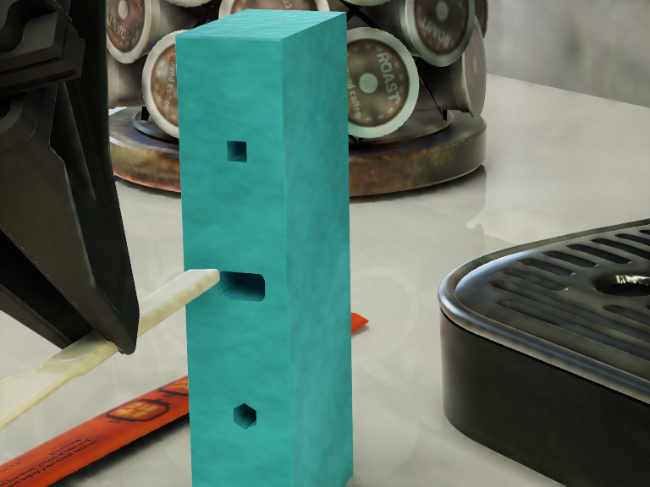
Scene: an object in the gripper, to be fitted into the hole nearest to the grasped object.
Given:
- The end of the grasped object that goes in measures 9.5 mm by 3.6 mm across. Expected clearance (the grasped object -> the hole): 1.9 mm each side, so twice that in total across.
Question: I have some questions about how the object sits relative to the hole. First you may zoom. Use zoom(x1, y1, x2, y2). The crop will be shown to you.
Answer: zoom(130, 170, 300, 340)
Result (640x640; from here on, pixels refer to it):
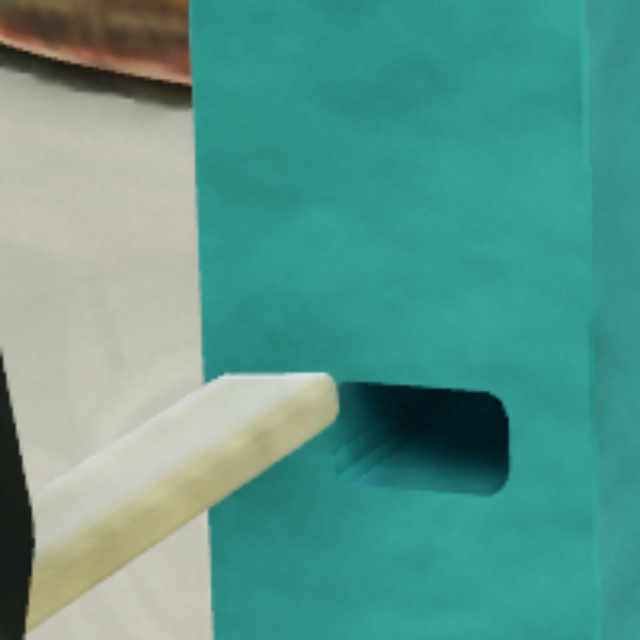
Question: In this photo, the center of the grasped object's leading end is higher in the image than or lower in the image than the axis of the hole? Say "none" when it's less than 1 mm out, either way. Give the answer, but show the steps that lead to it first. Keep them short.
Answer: Leading end at (285, 393), hole at (418, 438)
Gap along the axis ≈ 9.5 mm
Pushed straight in, it lands at (338, 357)
Its miss has a component of 73.4 px toward the top of the picture
Scale that way ≈ 13.98 px/mm
Offset = 73.4 / 13.98 = 5.3 mm
So: higher
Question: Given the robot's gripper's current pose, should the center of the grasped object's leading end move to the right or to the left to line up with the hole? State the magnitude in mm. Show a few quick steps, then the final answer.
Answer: Leading end at (285, 393), hole at (418, 438)
Gap along the axis ≈ 9.5 mm
Pushed straight in, it lands at (338, 357)
Its miss has a component of 79.0 px to the left
Scale that way ≈ 13.62 px/mm
Offset = 79.0 / 13.62 = 5.8 mm
So: 5.8 mm right
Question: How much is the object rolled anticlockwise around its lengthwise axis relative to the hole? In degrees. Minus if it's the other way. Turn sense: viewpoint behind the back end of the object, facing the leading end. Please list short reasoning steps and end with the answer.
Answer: Across its leading end, its midline runs from (282, 367) to (288, 418)
Matched to the hole, that would run from (284, 367) to (286, 418)
So it's rolled about 5° anticlockwise
So: 5
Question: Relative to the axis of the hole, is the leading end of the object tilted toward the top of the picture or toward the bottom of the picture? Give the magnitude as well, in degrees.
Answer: 0°
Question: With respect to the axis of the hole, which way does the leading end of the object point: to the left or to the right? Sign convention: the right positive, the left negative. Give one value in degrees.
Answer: 0
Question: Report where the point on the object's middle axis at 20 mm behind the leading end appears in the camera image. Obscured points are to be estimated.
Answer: (167, 471)
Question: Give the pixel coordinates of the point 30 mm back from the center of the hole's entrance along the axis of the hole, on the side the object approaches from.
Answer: (247, 560)
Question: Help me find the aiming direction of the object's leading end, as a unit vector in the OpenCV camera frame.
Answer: [0.33, -0.24, 0.91]
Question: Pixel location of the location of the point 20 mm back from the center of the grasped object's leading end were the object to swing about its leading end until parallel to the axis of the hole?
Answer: (166, 472)
